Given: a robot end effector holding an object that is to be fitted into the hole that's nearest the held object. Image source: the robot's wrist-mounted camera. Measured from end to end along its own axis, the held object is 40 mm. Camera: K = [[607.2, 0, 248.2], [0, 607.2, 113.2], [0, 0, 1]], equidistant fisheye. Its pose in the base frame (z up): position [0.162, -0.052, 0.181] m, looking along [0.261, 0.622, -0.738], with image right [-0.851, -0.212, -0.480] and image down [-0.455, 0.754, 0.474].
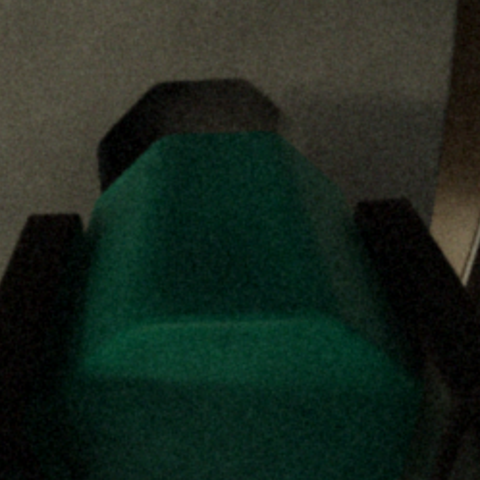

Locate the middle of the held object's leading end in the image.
(220, 243)
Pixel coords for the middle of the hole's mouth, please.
(202, 176)
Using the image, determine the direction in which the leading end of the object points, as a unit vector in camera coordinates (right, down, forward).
[-0.08, -0.35, 0.93]
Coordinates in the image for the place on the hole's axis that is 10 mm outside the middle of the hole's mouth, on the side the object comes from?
(207, 201)
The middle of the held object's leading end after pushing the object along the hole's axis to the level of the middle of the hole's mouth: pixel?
(202, 162)
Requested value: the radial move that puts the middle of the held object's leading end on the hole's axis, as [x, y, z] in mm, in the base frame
[-1.0, 2.9, 0.6]
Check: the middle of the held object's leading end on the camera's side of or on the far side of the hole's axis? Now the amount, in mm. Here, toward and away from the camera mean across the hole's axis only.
Camera's side, 3.1 mm
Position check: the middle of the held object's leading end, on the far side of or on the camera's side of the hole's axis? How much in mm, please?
Camera's side, 3.1 mm
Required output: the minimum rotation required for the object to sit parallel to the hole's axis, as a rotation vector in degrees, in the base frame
[1, -5, -1]
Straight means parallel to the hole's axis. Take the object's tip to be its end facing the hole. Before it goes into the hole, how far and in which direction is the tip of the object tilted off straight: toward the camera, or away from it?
2° away from the camera
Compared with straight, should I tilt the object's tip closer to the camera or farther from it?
Closer to the camera.
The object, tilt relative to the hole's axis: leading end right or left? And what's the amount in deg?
Right, 5 degrees
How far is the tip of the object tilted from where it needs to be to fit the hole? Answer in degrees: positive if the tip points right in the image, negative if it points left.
+5°
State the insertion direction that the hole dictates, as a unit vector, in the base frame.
[0.54, 0.33, -0.77]
